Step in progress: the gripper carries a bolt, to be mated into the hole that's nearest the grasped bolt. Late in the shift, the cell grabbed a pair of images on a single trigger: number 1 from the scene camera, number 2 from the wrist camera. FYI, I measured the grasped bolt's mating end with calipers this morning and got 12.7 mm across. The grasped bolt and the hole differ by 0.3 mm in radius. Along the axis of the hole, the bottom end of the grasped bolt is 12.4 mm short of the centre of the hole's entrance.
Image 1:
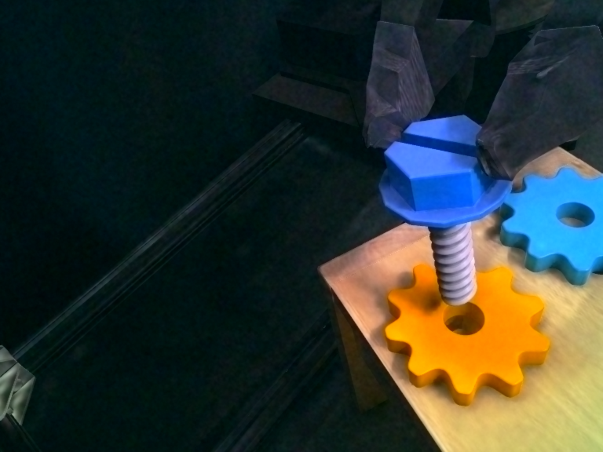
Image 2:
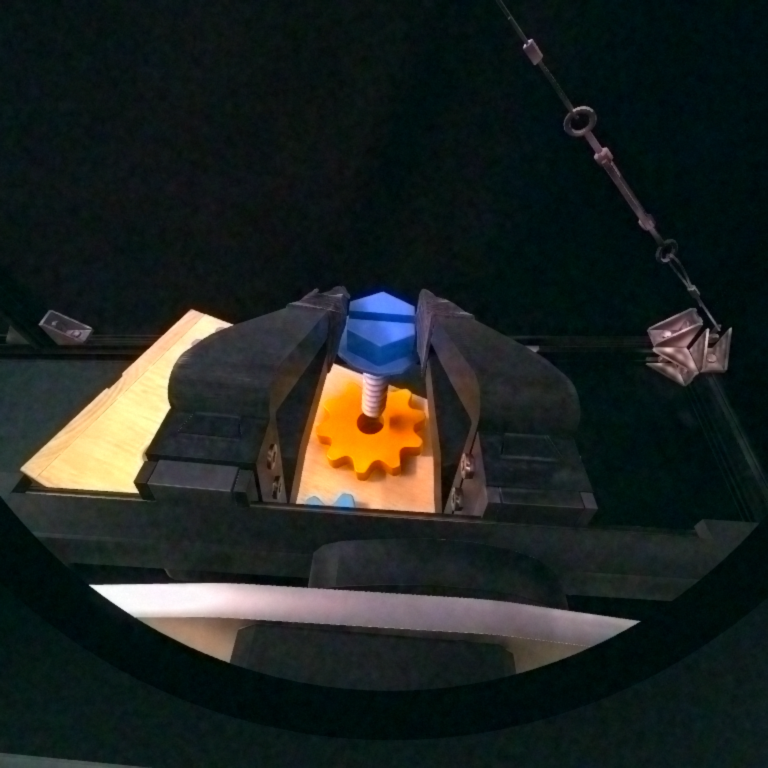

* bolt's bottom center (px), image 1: [457, 294]
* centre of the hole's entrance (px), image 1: [463, 317]
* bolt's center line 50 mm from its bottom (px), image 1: [440, 175]
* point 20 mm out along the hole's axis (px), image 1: [465, 282]
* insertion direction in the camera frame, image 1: [0.19, 0.67, 0.71]
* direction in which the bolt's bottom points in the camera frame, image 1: [0.29, 0.71, 0.64]
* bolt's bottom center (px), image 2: [373, 407]
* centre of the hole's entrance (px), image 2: [370, 422]
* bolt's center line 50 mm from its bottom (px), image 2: [380, 334]
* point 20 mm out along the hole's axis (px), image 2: [367, 399]
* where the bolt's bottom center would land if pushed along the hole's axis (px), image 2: [375, 421]
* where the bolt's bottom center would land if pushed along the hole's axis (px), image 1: [456, 315]

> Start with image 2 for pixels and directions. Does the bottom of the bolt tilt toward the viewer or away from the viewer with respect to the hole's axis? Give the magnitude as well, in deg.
away, 1.0 degrees

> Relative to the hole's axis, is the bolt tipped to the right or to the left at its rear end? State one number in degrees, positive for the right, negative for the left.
6.9
